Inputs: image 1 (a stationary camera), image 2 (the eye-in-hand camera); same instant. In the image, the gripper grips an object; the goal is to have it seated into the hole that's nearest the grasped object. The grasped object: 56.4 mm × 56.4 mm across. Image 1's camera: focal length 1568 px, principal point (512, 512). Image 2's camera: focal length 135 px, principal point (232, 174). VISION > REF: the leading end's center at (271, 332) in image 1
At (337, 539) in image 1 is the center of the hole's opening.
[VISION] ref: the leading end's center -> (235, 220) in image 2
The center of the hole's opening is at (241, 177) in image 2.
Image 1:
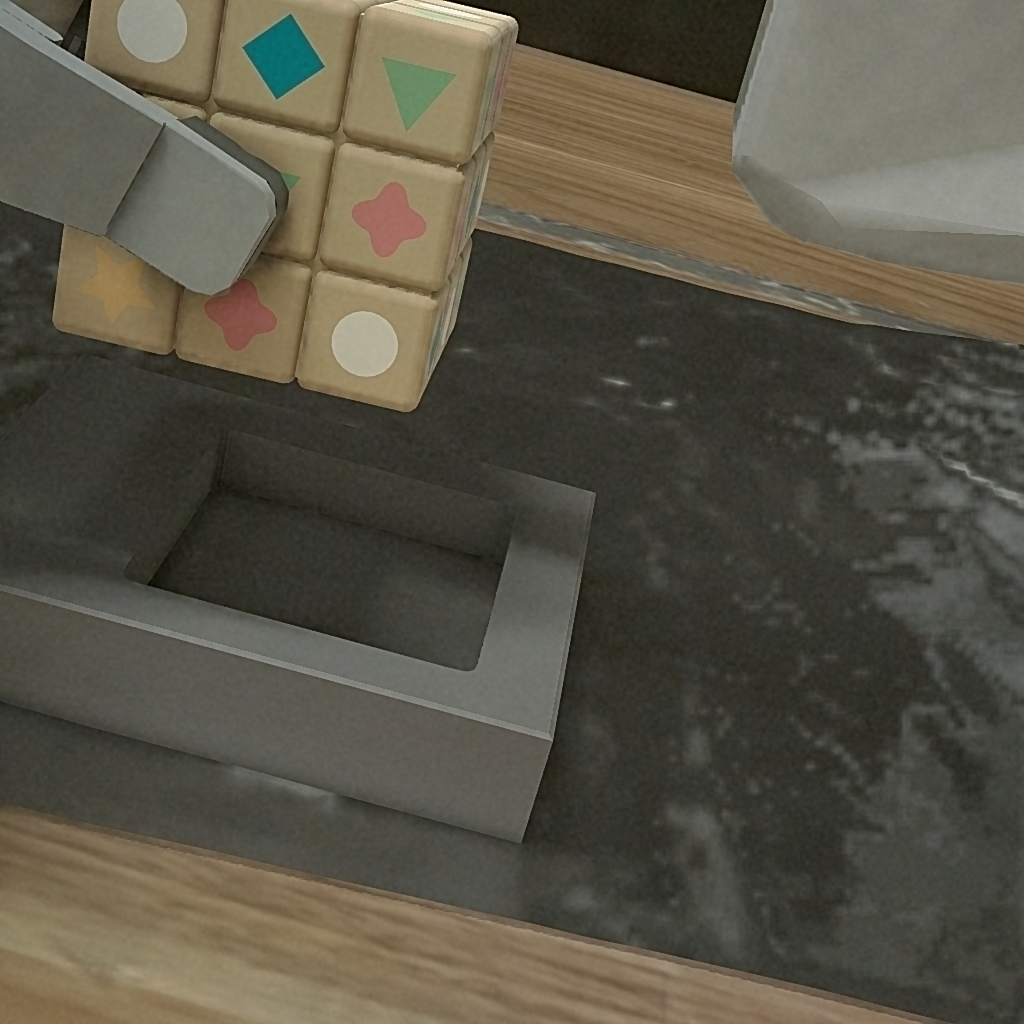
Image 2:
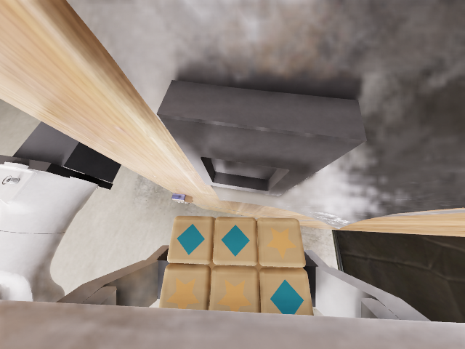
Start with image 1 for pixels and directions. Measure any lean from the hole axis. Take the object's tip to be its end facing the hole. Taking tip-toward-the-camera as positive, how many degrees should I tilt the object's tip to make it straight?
-8.2 degrees
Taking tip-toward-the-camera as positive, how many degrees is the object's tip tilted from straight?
8.2 degrees
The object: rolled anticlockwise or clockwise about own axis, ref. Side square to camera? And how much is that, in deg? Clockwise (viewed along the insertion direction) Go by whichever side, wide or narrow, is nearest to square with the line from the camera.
9.8° clockwise
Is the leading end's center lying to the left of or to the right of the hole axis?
Left
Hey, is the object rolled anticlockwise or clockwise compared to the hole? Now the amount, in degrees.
1.3° anticlockwise
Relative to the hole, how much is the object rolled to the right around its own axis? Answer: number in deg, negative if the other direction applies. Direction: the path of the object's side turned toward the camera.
1.3
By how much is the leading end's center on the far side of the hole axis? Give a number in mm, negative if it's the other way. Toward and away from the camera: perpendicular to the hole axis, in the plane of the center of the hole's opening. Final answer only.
3.1
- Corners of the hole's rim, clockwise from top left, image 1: (223, 427), (519, 507), (474, 674), (117, 577)
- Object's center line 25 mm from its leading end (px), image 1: (297, 184)
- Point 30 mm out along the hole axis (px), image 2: (236, 214)
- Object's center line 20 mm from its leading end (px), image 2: (235, 256)
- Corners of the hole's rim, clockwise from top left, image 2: (199, 156), (290, 169), (268, 191), (212, 182)
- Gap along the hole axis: 34.9 mm
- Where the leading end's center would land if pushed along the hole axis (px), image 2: (243, 169)
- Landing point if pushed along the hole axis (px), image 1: (239, 511)
